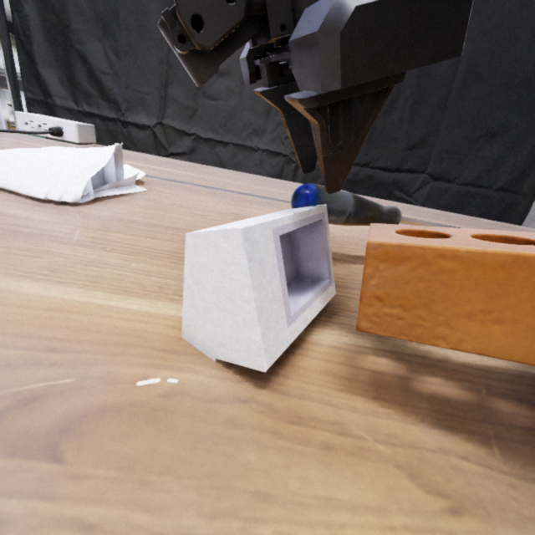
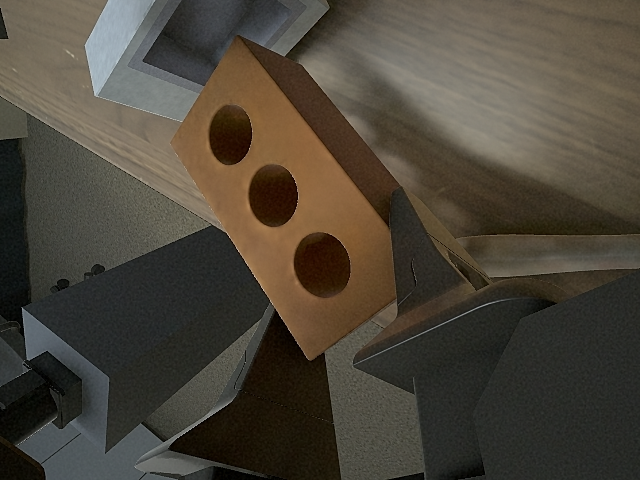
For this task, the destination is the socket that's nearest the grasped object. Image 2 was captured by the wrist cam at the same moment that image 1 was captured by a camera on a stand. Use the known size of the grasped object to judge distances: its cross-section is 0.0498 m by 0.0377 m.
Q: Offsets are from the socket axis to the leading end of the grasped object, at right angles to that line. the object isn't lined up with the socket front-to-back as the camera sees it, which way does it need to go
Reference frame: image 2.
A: forward, toward the camera
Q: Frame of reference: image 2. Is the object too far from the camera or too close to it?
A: Too far from the camera, by 4.8 mm.
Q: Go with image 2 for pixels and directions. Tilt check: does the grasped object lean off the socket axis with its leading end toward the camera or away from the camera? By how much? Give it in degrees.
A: 1.0 deg toward
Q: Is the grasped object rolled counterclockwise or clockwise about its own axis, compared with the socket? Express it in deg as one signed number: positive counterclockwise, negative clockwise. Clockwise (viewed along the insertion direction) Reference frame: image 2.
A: -1.3
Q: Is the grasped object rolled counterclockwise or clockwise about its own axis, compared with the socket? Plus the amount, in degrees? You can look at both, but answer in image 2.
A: 1.3 deg clockwise
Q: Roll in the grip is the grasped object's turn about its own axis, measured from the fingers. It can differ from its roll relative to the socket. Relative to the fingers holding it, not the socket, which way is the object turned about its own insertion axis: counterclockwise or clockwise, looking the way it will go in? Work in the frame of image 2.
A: Clockwise
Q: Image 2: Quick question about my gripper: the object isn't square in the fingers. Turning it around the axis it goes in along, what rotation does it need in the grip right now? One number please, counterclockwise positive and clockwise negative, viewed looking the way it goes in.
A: 5.3°
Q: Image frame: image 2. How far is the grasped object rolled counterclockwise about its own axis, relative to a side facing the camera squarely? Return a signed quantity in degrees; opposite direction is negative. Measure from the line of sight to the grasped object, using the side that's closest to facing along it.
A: 27.5
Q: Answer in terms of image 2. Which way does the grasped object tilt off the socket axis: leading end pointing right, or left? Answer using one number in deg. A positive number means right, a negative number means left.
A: -15.0
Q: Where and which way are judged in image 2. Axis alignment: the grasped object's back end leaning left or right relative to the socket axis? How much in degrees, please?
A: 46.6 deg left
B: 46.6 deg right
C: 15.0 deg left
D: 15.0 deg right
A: D
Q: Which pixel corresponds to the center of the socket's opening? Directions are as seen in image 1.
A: [308, 262]
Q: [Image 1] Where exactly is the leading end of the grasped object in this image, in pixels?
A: [363, 269]
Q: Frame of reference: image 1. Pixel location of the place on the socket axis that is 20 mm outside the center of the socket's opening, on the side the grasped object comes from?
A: [344, 261]
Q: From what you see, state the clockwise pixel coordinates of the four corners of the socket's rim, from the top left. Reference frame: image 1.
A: [279, 235], [322, 219], [329, 280], [291, 316]
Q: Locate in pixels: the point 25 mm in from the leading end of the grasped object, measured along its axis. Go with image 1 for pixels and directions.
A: [424, 277]
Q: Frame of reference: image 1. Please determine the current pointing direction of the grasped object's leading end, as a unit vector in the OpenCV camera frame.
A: [-0.93, -0.12, 0.35]
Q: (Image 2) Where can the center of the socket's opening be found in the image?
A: [218, 36]
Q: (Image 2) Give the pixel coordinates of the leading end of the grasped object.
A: [236, 102]
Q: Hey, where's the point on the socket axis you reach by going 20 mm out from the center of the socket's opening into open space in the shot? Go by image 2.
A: [230, 73]
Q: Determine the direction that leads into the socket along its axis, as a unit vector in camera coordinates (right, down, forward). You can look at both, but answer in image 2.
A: [-0.33, -0.90, 0.30]
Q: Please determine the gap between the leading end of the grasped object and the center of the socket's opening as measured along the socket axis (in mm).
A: 30.0
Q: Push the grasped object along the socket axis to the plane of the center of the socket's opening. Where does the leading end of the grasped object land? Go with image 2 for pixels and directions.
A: [217, 46]
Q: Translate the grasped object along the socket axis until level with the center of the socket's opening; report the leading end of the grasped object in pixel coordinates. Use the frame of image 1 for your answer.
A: [306, 269]
